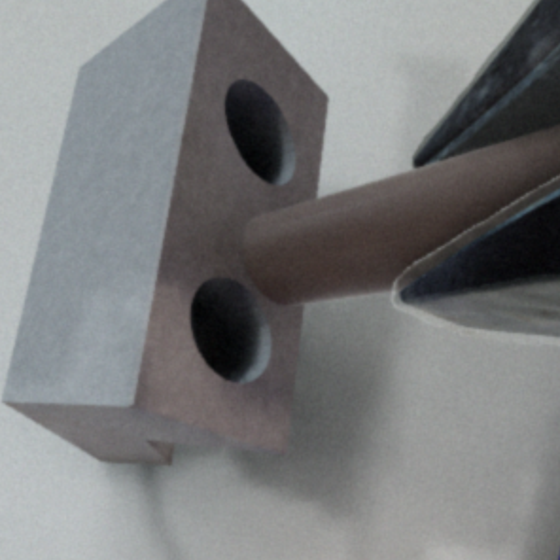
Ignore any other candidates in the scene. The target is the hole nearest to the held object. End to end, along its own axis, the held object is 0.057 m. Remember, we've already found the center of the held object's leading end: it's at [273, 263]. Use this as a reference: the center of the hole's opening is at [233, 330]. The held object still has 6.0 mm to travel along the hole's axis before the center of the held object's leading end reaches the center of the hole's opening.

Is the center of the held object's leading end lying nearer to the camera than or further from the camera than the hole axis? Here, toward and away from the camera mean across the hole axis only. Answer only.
Further

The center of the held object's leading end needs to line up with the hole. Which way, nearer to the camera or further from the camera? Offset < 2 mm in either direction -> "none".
Nearer

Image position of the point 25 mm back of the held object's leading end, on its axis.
[474, 220]

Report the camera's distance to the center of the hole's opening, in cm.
8.3 cm

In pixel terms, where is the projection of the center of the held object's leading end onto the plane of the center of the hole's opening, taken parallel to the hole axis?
[239, 270]
